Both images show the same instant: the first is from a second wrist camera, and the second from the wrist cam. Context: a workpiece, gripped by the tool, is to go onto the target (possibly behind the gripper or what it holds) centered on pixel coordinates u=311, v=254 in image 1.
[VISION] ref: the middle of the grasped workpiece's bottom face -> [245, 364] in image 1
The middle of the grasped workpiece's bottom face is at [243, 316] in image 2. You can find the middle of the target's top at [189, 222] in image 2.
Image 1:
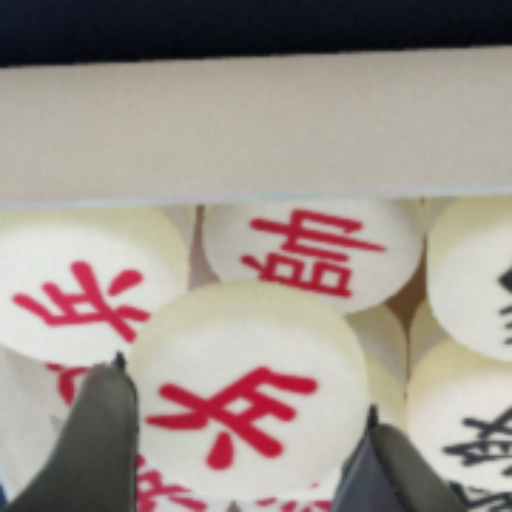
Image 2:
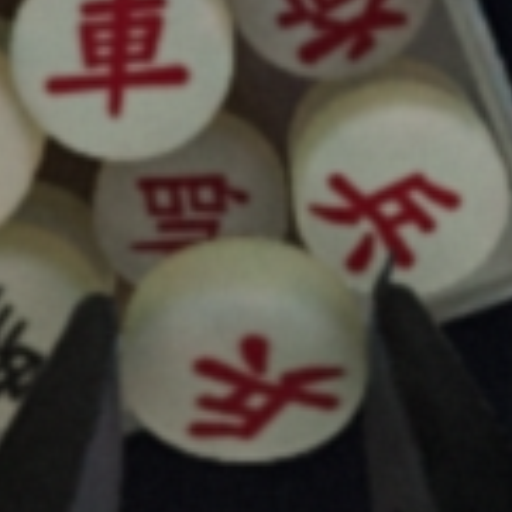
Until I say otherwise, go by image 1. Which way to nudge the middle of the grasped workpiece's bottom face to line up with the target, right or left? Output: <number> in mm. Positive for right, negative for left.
+6.8
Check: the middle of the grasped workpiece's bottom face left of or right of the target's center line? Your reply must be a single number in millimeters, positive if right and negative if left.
-6.8
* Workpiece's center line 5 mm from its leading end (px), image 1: [246, 395]
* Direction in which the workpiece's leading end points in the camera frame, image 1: [-0.01, -0.58, 0.81]
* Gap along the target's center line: 18.4 mm
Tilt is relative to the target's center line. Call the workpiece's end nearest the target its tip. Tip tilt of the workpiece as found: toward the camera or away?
As found, the tip is tilted 11° away from the camera.
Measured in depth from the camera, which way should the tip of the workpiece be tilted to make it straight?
Toward the camera
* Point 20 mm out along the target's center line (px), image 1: [305, 391]
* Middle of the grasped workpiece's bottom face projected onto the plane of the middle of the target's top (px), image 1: [255, 239]
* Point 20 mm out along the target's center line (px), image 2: [180, 322]
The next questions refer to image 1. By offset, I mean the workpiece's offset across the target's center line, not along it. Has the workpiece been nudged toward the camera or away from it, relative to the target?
Toward it
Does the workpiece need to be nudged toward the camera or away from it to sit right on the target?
Away from it
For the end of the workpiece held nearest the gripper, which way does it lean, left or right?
right
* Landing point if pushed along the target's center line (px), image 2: [243, 224]
